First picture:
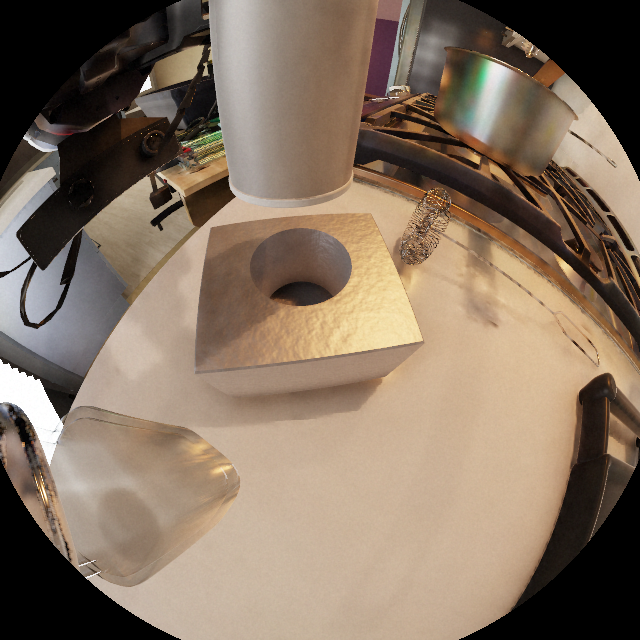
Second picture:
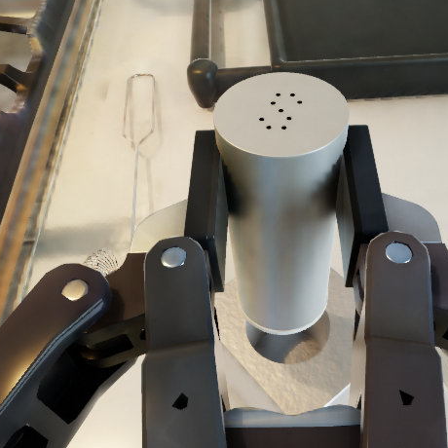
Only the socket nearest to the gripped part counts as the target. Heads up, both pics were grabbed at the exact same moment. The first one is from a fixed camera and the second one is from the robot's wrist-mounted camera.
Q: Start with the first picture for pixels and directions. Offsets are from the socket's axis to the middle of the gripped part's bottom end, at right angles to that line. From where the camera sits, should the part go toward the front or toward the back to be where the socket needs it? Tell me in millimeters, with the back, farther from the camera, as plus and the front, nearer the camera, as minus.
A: -5.0 mm

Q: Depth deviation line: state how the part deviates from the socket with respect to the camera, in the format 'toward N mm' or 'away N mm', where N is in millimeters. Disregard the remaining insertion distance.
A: away 5.0 mm

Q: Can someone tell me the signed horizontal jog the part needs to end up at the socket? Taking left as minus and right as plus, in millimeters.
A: +2.5 mm

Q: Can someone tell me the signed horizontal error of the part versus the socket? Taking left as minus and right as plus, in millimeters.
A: -2.5 mm
